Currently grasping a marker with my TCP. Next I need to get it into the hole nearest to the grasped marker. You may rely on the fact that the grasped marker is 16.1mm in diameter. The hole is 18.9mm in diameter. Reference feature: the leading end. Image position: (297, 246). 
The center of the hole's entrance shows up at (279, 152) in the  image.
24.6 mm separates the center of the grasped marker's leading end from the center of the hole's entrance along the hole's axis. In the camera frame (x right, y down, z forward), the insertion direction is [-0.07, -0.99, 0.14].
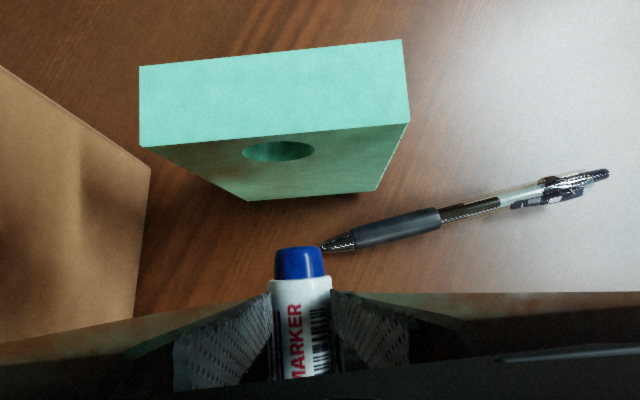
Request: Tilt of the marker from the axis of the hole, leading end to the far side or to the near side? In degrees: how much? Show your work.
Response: Leading end at (297, 246)
20 mm back along its center line: (302, 327)
If it were straight, that would be at (302, 327)
The difference has a component of 0.1 px to the near side
At about 0.78 px/mm, that's 0.1 / 0.78 = 0.1 mm
Its back end leans asin(0.1 / 20) = 0° that way
Final answer: 0°
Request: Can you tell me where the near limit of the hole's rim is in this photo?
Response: (277, 141)
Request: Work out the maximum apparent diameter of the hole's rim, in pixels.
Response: 73 px
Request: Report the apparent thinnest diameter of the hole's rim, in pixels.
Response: 20 px
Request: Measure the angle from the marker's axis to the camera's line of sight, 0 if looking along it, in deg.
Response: 88°
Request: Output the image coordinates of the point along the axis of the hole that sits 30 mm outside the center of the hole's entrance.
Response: (285, 269)
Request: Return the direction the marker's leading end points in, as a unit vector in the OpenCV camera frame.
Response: [-0.08, -0.99, 0.15]
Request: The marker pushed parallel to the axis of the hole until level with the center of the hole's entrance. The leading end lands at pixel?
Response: (291, 153)
